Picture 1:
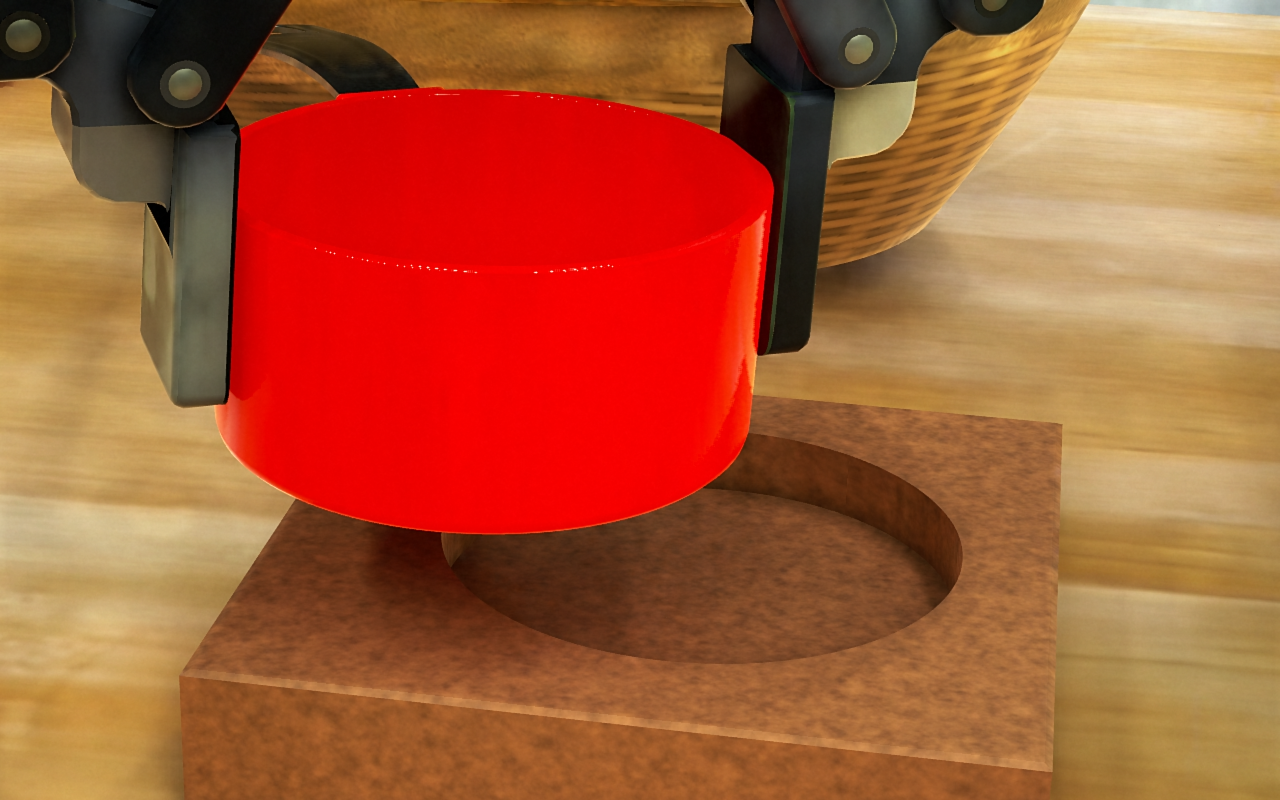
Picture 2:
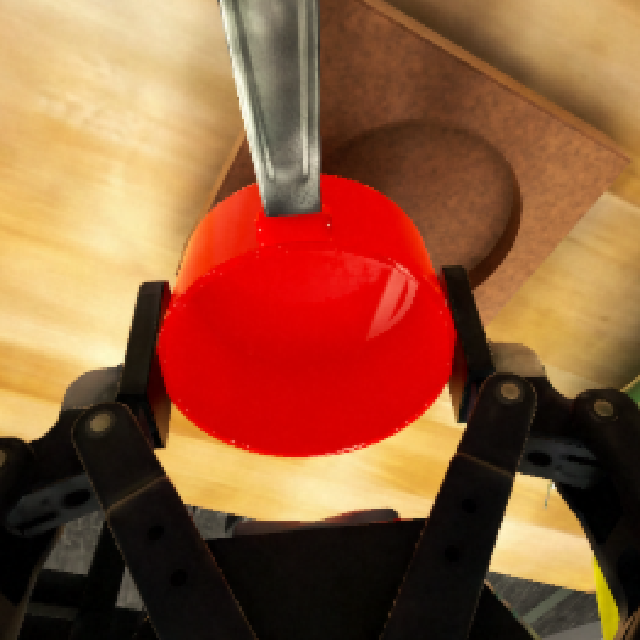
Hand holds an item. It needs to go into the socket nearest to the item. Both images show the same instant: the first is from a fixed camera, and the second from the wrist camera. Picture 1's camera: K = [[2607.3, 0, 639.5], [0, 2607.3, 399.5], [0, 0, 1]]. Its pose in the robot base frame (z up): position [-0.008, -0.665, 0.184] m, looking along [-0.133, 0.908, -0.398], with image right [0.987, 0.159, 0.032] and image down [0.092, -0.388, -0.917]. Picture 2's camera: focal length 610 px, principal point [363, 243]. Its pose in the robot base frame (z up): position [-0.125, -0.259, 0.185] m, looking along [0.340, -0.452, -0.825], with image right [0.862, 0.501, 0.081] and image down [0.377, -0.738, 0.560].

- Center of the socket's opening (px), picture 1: [701, 535]
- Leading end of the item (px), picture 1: [483, 422]
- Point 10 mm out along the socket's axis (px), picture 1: [704, 471]
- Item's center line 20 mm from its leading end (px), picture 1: [487, 281]
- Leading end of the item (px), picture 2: [307, 278]
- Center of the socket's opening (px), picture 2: [409, 225]
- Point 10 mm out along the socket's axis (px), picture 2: [414, 243]
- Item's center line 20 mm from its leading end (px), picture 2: [309, 323]
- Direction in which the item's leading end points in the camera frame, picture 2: [-0.09, -0.56, 0.82]
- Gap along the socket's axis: 22.7 mm
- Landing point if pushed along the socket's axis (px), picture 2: [307, 235]
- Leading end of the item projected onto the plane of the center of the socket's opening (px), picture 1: [482, 574]
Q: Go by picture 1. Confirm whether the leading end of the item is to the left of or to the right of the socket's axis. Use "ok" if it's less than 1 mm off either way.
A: Left
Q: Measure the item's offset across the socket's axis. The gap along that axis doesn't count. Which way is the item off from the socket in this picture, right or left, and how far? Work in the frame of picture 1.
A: Left, 30.3 mm
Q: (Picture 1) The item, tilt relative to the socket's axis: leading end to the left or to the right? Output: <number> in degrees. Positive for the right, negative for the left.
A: -1
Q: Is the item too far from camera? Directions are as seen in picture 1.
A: No
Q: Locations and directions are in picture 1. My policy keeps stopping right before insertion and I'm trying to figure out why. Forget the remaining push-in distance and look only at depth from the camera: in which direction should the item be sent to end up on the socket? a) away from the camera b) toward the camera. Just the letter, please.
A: a
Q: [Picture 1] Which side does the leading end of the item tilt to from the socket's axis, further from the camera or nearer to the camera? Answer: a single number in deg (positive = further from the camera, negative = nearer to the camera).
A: 0
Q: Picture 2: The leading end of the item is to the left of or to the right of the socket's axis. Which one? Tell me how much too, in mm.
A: 33.2 mm left
